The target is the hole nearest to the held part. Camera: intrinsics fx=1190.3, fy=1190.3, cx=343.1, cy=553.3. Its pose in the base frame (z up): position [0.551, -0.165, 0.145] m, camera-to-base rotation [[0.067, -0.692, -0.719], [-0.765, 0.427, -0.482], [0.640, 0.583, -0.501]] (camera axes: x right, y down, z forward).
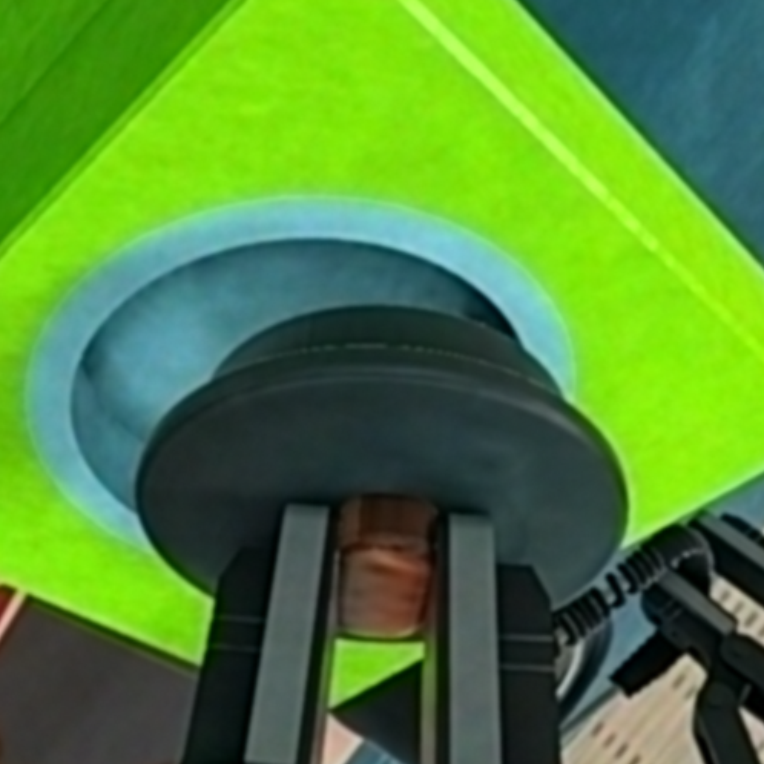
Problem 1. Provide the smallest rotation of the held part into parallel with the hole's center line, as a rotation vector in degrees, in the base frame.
[7, 5, -2]
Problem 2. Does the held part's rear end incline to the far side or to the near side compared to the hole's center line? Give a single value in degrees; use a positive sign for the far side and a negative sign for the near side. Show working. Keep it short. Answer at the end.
Leading end at (384, 431)
20 mm back along its center line: (376, 559)
If it were straight, that would be at (399, 552)
The difference has a component of 6.3 px to the far side
At about 4.71 px/mm, that's 6.3 / 4.71 = 1.3 mm
Its rear end leans asin(1.3 / 20) = 4° that way, so its leading end points to the near side
Answer: 4
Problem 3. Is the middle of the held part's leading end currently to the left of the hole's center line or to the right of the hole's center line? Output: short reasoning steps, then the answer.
Leading end at (384, 431), hole at (304, 421)
Gap along the axis ≈ 5.0 mm
Pushed straight in, it lands at (380, 404)
Its miss has a component of 78.0 px right
Scale that way ≈ 7.31 px/mm
Offset = 78.0 / 7.31 = 10.7 mm
Answer: Right
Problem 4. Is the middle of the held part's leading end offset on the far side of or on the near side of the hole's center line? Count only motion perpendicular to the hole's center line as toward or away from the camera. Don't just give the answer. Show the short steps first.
Leading end at (384, 431), hole at (304, 421)
Gap along the axis ≈ 5.0 mm
Pushed straight in, it lands at (380, 404)
Its miss has a component of 10.0 px to the near side
Scale that way ≈ 5.0 px/mm
Offset = 10.0 / 5.0 = 2.0 mm
Answer: Near side
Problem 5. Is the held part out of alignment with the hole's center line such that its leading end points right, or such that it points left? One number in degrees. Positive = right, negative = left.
8
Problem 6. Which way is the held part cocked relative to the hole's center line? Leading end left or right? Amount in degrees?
Right, 8°
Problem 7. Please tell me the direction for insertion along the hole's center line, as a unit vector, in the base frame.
[0.13, -0.57, -0.81]
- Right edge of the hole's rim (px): (532, 399)
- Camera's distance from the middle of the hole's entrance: 16.5 cm
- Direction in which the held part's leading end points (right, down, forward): [0.06, -0.85, 0.53]
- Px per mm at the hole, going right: 7.3
